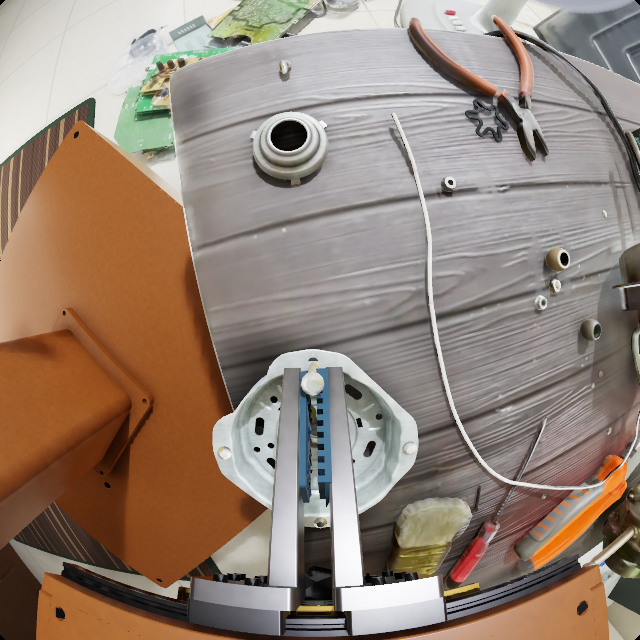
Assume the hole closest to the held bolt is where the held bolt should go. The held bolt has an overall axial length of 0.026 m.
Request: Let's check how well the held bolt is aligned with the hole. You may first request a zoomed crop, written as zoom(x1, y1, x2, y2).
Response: zoom(250, 320, 350, 420)
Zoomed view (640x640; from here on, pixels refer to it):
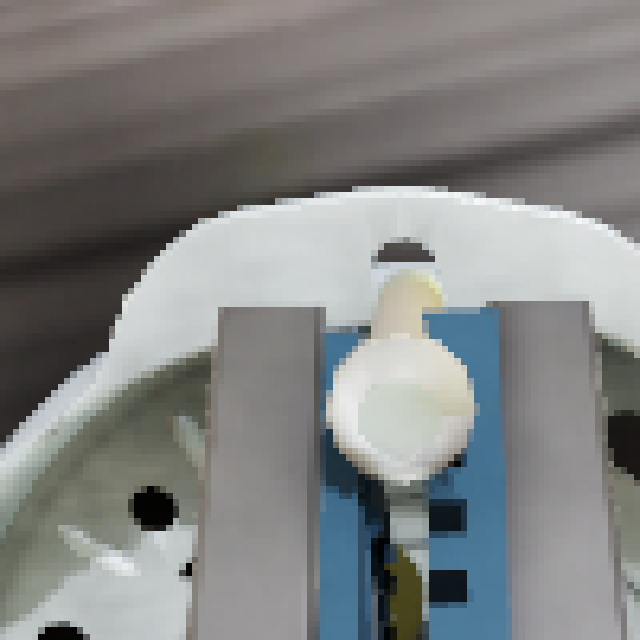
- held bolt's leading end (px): (410, 298)
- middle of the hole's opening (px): (403, 271)
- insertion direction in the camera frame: [-0.02, -0.10, 0.99]
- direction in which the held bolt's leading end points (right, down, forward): [0.00, -0.08, 1.00]
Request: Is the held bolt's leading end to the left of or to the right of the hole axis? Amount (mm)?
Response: right, 0.5 mm
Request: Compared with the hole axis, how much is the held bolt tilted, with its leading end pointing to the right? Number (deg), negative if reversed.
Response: 1
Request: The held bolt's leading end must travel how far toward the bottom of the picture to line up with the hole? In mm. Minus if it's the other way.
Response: 1.6
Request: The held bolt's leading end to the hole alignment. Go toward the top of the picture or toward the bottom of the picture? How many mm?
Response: down, 1.6 mm
